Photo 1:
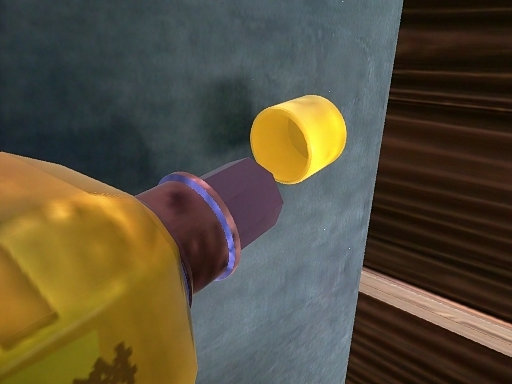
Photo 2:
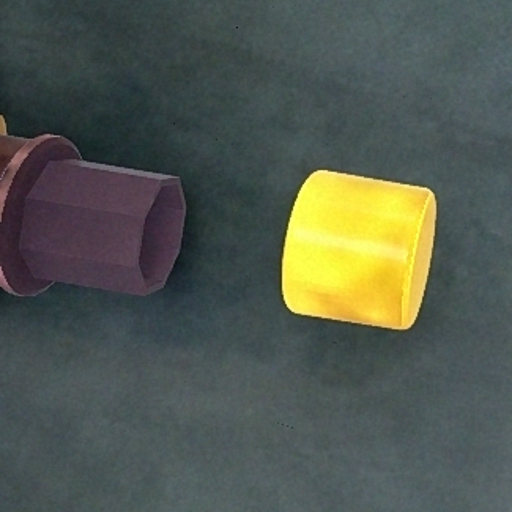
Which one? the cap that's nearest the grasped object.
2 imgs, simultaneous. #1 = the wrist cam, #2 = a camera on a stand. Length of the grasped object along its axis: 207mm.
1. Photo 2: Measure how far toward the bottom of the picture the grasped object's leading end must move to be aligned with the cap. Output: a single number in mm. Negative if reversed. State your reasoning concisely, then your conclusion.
Leading end at (163, 235), cap at (303, 239)
Gap along the axis ≈ 24.8 mm
Pushed straight in, it lands at (287, 256)
Its miss has a component of 18.7 px toward the bottom of the picture
Scale that way ≈ 5.05 px/mm
Offset = 18.7 / 5.05 = 3.7 mm
=> -3.7

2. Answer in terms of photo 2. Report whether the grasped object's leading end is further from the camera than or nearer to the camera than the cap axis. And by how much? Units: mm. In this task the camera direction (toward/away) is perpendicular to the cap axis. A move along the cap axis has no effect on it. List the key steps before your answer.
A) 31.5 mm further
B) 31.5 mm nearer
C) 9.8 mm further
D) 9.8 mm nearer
Photo 2: leading end at (163, 235), cap at (303, 239)
Photo 1: leading end at (252, 193), cap at (278, 147)
Let g be the gap along the axis, d the offset away from photo 2's camera, and s the offset downward in photo 2
s ≈ 3.7 mm
In photo 2 it looks 26.5 mm out along the axis: 0.97 g - 0.25 d = 26.5
In photo 1 it looks 13.4 mm out along the axis: 0.68 g + 0.54 d + 0.5 s = 13.4
Solving: g = 24.8 mm, d = -9.8 mm
=> D

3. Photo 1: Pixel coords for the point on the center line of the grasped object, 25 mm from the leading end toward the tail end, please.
(192, 228)

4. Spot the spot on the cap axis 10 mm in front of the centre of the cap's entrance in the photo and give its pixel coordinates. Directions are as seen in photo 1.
(260, 156)

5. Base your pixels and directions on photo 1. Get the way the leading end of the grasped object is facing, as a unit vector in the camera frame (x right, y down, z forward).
[0.64, -0.38, 0.67]

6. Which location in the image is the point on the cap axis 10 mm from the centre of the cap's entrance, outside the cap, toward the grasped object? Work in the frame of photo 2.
(255, 231)

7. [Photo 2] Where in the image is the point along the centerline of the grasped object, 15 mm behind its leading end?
(88, 223)

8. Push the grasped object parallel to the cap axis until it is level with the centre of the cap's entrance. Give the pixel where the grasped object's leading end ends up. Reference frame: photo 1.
(298, 167)

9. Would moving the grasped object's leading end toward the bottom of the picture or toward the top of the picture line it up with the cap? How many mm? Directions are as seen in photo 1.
9.6 mm up

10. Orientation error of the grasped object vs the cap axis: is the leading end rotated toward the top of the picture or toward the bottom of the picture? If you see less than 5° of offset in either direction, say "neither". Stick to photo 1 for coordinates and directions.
neither

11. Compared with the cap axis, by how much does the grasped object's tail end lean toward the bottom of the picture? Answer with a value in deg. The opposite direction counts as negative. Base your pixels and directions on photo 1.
1
